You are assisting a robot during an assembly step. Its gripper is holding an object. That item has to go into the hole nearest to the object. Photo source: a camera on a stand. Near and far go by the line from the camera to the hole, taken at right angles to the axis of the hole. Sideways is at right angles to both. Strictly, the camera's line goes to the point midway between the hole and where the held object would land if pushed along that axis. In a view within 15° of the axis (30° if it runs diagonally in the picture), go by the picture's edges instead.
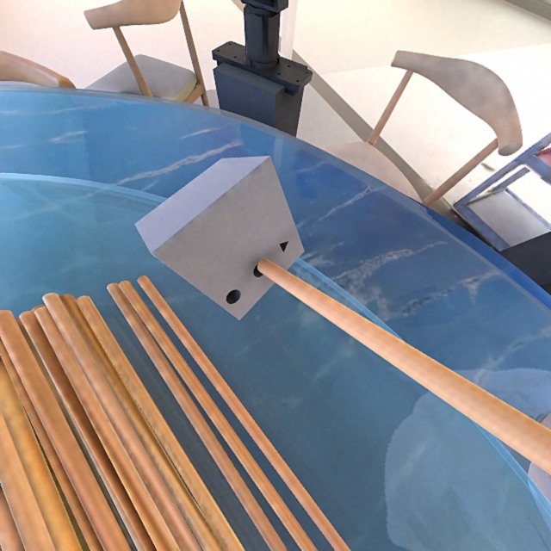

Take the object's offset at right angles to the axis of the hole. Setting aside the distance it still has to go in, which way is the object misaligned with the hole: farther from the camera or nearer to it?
Nearer
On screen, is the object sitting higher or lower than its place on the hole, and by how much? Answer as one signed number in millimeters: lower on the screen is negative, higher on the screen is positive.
+3.0 mm
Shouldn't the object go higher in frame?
No
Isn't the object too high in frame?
Yes
